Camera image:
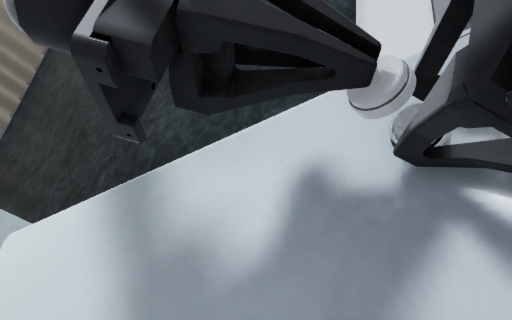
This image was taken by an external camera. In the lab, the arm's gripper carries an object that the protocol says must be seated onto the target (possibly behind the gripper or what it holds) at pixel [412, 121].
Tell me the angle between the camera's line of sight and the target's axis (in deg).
44°

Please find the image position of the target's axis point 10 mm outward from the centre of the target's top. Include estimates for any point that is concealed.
[403, 109]

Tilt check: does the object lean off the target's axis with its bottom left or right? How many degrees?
left, 1°

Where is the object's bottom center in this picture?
[383, 92]

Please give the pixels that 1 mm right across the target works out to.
2.2

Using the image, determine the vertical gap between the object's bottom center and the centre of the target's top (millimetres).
25.9 mm

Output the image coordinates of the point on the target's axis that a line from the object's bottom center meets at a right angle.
[387, 88]

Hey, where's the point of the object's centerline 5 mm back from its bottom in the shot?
[378, 85]

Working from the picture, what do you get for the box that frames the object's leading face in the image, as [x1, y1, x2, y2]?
[353, 65, 416, 120]

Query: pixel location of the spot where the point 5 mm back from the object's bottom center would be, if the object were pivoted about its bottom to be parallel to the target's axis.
[378, 85]

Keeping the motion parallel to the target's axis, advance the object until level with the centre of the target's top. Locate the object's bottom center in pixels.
[409, 124]

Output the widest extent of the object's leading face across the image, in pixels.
71 px

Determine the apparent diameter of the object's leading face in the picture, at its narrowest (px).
44 px
